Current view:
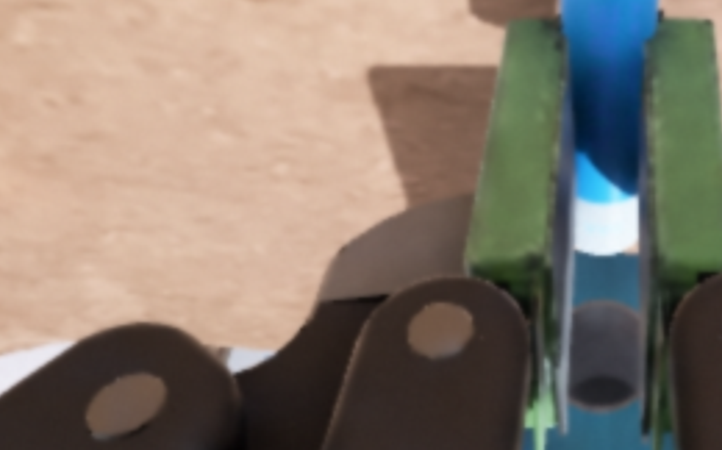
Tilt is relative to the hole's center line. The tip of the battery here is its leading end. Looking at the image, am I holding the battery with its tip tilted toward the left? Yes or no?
Yes
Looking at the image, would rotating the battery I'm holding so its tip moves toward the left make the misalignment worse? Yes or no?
Yes
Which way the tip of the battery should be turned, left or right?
It should be turned to the right.
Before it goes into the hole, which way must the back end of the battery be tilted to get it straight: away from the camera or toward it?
The back end must be tilted 13.8° toward the camera.
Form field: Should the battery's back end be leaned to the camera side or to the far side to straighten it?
The back end should be leaned 13.8° to the camera side.
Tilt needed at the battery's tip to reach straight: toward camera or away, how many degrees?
Away, 13.8°
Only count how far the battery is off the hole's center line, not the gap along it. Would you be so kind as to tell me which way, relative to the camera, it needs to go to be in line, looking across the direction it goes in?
Toward the camera
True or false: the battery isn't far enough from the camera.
False
